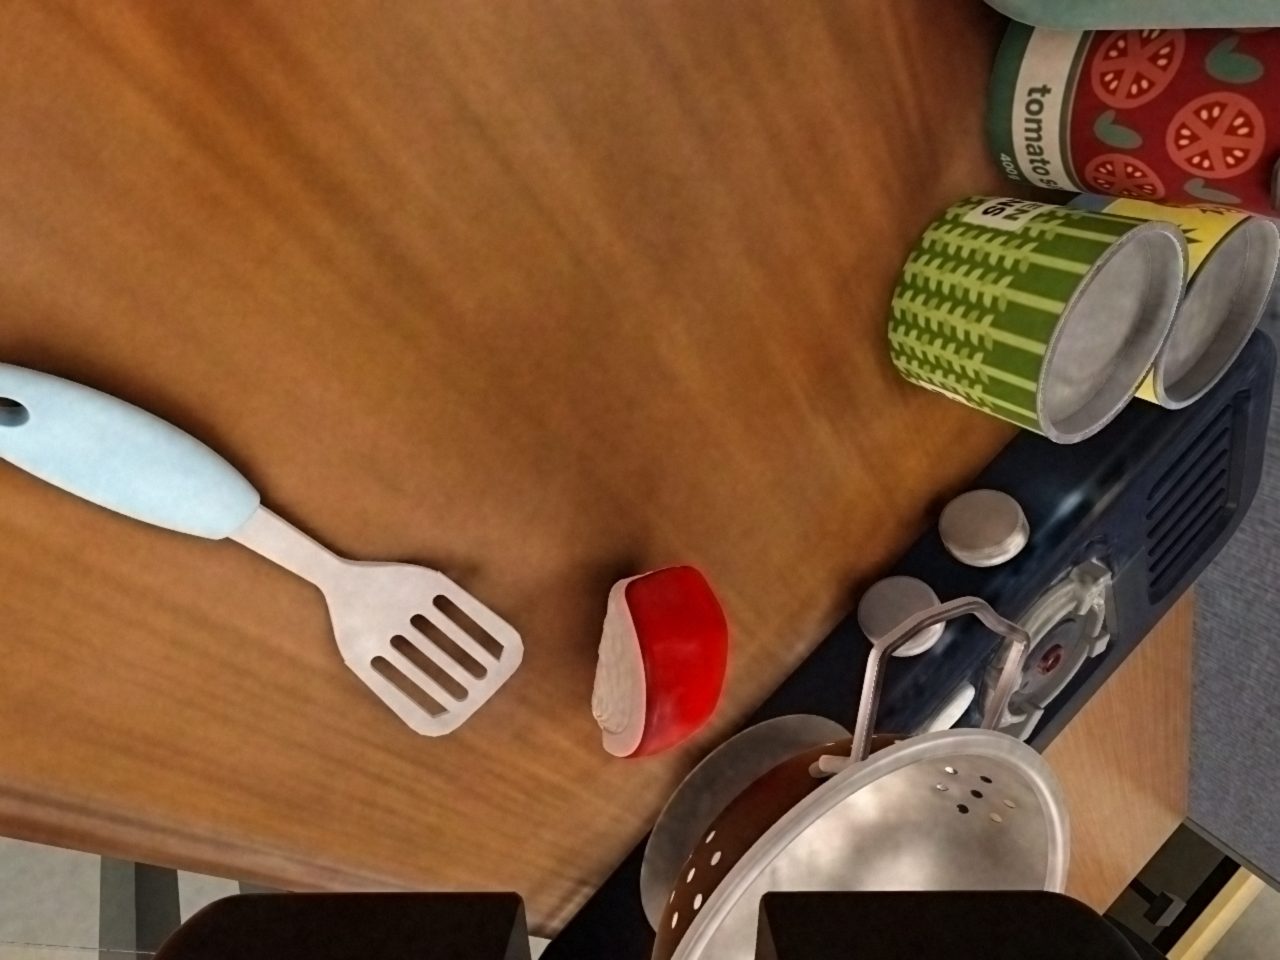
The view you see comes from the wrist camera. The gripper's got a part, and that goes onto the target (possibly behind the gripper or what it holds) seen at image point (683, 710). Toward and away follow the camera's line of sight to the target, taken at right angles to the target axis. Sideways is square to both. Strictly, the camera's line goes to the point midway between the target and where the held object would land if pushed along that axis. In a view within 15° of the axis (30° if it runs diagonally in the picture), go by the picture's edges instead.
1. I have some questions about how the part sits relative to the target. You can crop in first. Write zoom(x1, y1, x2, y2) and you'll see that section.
zoom(560, 510, 1010, 960)
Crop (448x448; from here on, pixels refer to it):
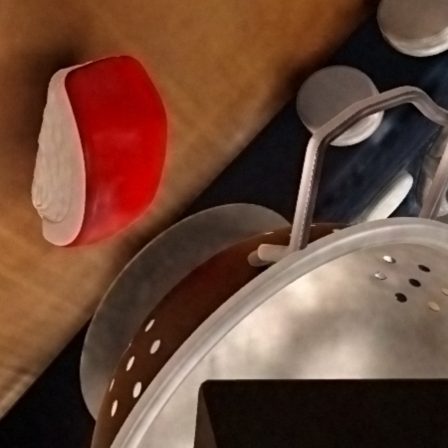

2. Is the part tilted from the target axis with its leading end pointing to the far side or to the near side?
Far side

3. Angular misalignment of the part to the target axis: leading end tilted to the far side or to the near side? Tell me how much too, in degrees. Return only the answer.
Far side, 13°

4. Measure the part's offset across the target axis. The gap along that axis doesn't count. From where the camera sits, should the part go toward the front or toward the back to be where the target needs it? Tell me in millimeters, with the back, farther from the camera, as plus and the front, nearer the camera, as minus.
+3.0 mm

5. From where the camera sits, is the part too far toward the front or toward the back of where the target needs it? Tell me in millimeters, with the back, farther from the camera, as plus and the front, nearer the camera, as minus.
-3.0 mm

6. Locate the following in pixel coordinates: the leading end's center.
(199, 322)

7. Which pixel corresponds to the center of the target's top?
(123, 199)

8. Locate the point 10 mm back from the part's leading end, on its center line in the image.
(226, 354)

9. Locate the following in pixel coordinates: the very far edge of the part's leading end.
(252, 384)

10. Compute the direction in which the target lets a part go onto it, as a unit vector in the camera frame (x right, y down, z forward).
[-0.52, -0.43, 0.74]

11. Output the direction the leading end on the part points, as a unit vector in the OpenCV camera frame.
[-0.43, -0.26, 0.86]

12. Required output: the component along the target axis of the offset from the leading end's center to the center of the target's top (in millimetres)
38.8 mm

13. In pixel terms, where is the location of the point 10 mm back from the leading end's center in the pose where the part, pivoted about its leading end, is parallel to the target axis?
(229, 359)

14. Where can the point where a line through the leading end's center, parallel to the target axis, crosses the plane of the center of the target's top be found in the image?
(105, 207)
